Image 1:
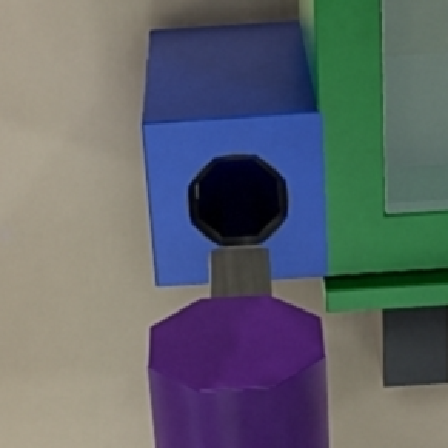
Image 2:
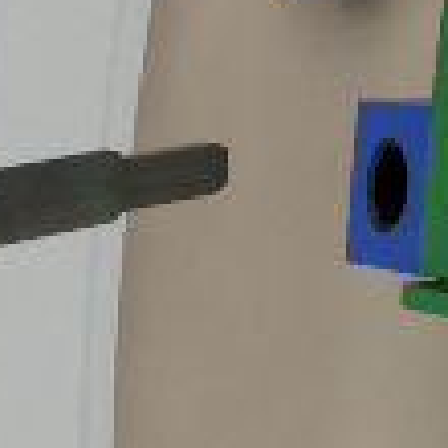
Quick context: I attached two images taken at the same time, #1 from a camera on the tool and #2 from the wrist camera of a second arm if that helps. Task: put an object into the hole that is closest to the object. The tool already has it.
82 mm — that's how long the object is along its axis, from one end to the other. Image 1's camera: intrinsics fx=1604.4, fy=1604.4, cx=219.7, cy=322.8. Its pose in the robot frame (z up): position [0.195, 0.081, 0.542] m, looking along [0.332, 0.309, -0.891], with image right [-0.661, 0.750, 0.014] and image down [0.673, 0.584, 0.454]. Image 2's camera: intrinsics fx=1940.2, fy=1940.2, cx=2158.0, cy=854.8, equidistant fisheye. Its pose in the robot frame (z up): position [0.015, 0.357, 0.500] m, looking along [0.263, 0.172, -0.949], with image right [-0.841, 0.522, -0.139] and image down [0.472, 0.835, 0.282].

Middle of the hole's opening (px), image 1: (238, 201)
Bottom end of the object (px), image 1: (240, 264)
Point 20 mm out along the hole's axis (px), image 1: (241, 254)
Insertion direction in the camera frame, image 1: [-0.01, -0.45, 0.89]
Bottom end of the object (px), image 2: (221, 164)
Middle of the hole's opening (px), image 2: (386, 185)
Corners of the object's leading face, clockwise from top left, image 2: (214, 141), (230, 143), (229, 188), (213, 186)
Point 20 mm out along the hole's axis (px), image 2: (292, 192)
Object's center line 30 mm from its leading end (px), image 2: (65, 193)
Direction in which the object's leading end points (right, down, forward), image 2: [0.16, -0.35, 0.92]
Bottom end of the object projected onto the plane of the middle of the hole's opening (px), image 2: (388, 153)
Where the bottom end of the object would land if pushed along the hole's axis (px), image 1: (234, 170)

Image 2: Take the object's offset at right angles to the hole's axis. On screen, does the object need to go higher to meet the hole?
No

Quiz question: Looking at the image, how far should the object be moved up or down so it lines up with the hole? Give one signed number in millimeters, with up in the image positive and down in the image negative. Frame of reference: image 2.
-5 mm

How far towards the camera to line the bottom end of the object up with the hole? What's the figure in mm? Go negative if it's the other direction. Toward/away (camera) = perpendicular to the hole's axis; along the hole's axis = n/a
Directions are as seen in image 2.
0

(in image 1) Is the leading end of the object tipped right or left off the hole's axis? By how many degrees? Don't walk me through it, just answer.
0°
